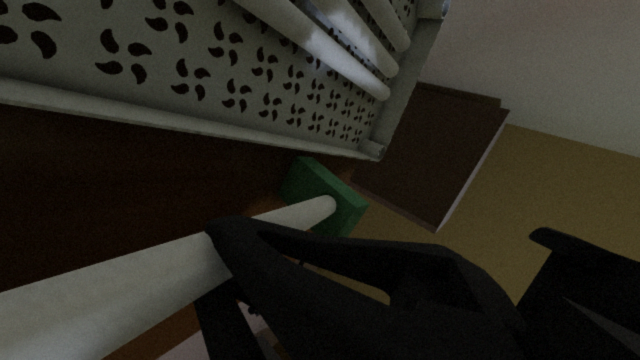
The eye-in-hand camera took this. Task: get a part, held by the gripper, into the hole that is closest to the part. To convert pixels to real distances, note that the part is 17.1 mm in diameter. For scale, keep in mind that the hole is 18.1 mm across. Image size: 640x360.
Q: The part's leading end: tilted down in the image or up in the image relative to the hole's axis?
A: Up

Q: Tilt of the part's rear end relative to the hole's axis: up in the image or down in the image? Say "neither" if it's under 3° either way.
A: Down

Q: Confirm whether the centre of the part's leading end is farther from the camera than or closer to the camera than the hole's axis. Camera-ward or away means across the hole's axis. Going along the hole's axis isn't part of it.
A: Closer

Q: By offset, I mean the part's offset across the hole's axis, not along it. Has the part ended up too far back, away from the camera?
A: No

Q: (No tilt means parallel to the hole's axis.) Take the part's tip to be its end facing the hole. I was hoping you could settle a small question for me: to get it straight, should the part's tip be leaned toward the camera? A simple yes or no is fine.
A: Yes

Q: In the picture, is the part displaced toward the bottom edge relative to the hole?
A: Yes

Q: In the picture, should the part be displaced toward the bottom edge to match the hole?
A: No
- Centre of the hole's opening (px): (326, 203)
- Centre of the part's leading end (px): (326, 205)
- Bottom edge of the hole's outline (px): (328, 213)
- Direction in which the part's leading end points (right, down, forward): [0.32, -0.03, 0.95]
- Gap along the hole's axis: 5.3 mm
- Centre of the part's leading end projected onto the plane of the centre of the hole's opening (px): (329, 204)
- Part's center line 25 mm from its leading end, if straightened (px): (307, 208)
